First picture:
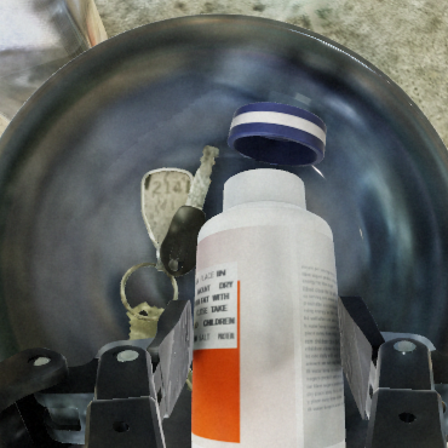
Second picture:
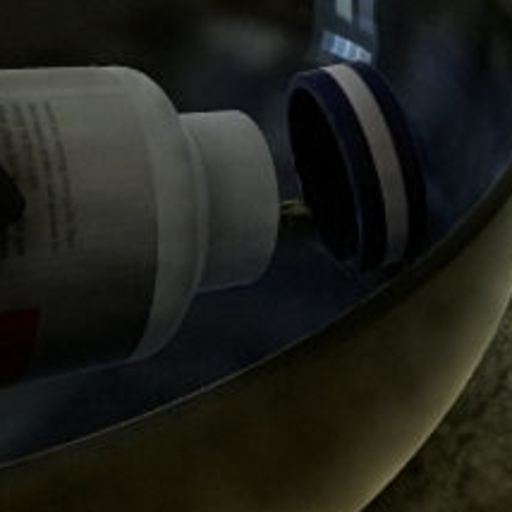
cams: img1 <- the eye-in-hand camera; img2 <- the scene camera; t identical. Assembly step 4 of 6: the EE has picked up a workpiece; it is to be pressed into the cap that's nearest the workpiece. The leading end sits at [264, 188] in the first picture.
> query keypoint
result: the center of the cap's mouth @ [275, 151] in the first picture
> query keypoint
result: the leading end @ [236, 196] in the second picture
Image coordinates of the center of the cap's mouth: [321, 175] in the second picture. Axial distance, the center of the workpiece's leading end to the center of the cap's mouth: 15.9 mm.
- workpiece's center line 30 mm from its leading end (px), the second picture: [71, 217]
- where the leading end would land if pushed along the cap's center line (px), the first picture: [270, 150]
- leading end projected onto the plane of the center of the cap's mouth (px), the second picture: [318, 171]
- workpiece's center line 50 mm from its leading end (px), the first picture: [266, 316]
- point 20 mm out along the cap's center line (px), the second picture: [217, 208]

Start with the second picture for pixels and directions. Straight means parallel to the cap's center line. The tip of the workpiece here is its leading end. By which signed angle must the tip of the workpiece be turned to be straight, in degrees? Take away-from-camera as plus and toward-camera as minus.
-16°

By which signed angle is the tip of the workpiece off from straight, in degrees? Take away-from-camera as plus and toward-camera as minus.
+16°
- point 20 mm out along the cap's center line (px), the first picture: [266, 199]
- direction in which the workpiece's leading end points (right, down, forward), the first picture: [-0.01, -0.85, 0.53]

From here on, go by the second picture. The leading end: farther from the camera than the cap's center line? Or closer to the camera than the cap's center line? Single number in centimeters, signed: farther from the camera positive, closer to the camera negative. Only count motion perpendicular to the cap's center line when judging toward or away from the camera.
0.15

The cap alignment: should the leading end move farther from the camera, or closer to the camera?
closer

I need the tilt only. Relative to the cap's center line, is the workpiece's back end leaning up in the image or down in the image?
up

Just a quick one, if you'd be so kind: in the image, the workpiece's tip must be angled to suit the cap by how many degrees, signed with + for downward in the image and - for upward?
-9°
